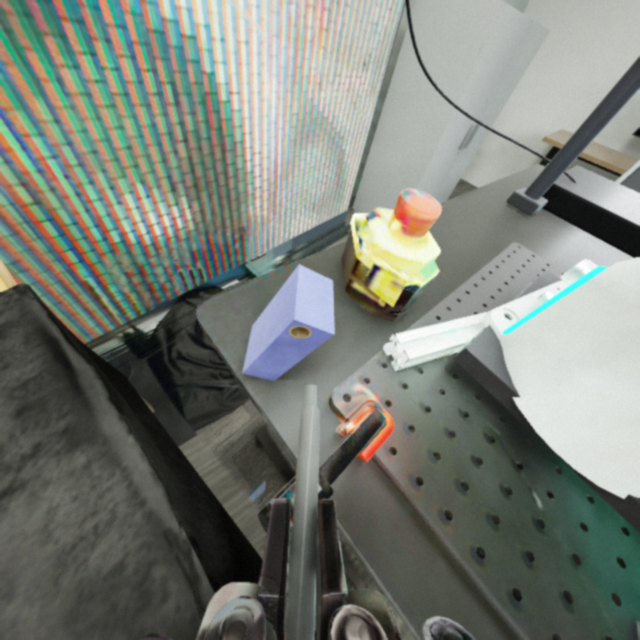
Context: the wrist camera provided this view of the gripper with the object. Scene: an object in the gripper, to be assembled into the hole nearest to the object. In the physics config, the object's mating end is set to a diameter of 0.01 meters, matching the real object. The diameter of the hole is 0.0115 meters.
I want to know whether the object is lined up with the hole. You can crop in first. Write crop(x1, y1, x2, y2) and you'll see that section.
crop(220, 300, 400, 480)
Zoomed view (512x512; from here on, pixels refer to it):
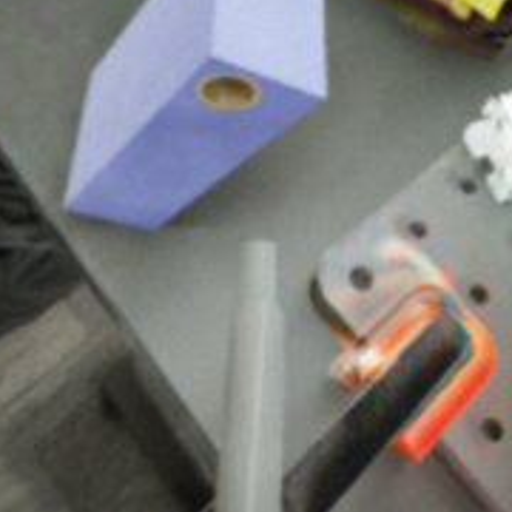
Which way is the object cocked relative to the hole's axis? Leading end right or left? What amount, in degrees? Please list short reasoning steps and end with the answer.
Leading end at (260, 246)
30 mm back along its center line: (251, 420)
If it were straight, that would be at (254, 421)
The difference has a component of 3.0 px left
At about 6.03 px/mm, that's 3.0 / 6.03 = 0.5 mm
Its back end leans asin(0.5 / 30) = 1° that way, so its leading end points right
Answer: Right, 1°
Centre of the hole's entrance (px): (228, 92)
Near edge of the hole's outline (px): (228, 76)
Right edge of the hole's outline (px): (255, 93)
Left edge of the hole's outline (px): (201, 90)
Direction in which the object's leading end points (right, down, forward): [0.03, -0.80, 0.60]
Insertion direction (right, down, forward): [0.01, -0.80, 0.59]
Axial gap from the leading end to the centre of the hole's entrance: 33.8 mm
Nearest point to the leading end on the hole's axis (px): (218, 241)
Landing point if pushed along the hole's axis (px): (264, 98)
